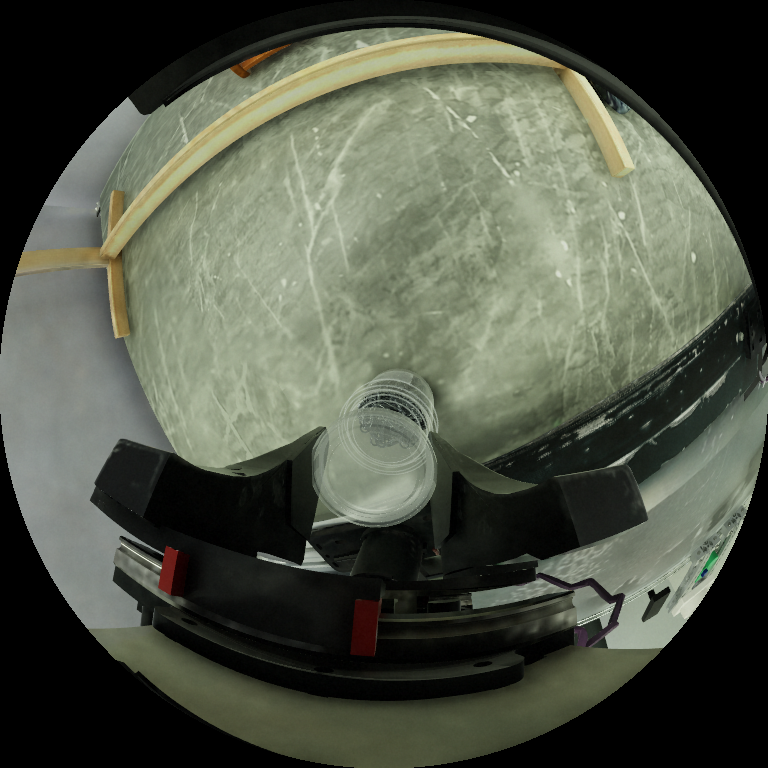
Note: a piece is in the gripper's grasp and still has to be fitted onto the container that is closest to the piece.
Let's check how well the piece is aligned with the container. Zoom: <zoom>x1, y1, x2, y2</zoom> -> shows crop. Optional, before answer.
<zoom>280, 380, 460, 560</zoom>
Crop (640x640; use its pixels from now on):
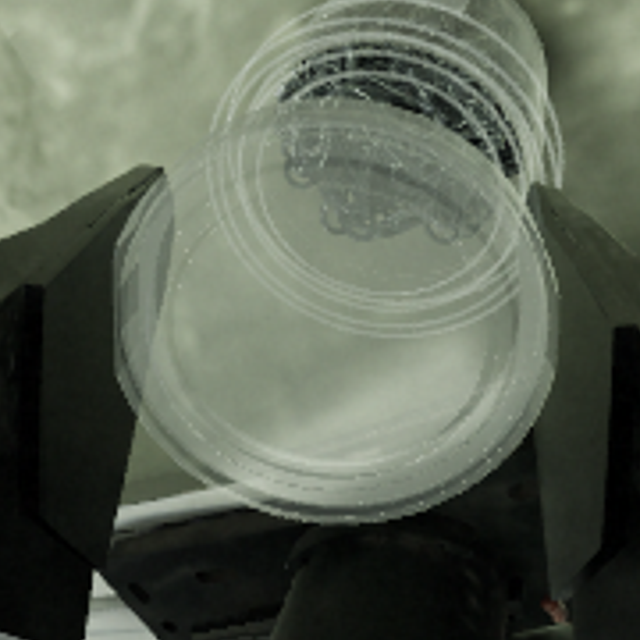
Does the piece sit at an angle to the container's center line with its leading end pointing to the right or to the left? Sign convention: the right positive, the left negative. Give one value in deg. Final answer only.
-4.6
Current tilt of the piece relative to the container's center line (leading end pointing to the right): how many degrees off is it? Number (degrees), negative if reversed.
-4.6
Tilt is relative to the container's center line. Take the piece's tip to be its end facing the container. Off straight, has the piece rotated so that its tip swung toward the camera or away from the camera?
Away from the camera
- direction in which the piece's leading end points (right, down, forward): [0.04, -0.11, 0.99]
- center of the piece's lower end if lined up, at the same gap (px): [336, 288]
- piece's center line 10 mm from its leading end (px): [329, 335]
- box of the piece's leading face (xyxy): [128, 96, 547, 478]
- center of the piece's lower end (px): [335, 304]
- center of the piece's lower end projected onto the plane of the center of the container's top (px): [375, 206]
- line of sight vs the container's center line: 29.7°
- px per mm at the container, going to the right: 6.1
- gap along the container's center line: 29 mm
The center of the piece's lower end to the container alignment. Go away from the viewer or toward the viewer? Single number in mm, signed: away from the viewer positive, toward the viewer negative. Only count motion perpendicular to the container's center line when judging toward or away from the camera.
-3
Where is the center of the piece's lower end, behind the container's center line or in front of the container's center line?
behind
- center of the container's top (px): [376, 192]
